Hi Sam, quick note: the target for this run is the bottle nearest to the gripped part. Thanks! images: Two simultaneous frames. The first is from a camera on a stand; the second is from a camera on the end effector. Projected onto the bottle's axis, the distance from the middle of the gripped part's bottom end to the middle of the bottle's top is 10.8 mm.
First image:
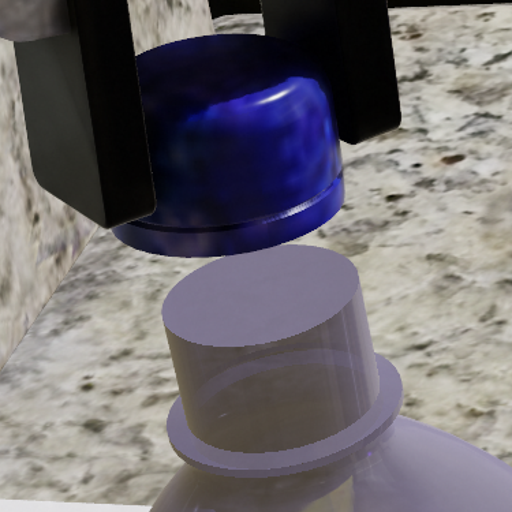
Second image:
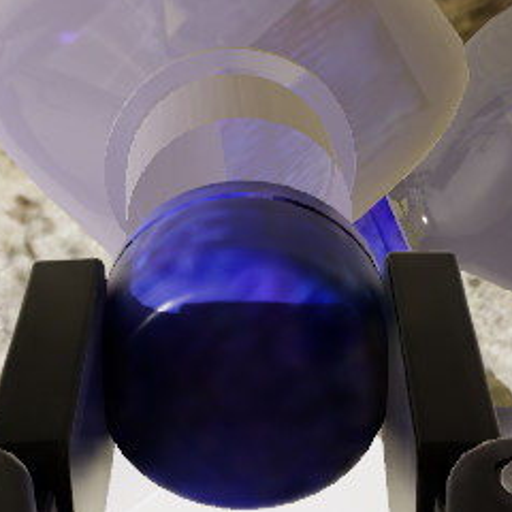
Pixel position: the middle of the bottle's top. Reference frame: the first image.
(259, 293)

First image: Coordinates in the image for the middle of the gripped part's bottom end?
(227, 207)

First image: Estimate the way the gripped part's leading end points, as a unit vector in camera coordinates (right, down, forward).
[0.11, 0.88, 0.46]

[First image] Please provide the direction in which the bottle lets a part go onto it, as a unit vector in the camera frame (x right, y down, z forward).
[0.17, 0.84, 0.51]

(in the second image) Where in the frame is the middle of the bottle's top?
(239, 225)

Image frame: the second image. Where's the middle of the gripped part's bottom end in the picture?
(243, 307)

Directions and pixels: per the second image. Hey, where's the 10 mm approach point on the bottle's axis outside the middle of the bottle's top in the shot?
(246, 263)

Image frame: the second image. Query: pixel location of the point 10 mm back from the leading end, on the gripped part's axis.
(242, 354)

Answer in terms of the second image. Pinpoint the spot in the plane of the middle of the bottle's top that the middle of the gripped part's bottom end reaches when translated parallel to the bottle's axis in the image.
(236, 264)

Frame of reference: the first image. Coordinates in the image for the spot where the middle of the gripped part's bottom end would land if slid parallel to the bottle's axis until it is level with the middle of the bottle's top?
(244, 279)

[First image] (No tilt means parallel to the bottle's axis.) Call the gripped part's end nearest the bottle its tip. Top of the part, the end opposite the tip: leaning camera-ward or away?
Away

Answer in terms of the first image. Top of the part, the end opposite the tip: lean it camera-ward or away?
Camera-ward

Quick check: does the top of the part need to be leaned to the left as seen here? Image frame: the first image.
Yes.

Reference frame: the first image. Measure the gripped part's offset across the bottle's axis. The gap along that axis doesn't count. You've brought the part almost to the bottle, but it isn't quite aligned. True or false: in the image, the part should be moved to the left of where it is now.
False

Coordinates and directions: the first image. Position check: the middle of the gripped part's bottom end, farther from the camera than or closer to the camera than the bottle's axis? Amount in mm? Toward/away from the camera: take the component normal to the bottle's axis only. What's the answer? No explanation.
4.8 mm farther

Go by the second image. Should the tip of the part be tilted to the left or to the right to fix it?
The tip should be tilted to the left.

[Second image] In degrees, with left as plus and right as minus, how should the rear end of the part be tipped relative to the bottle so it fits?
-5°

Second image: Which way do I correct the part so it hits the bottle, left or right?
right
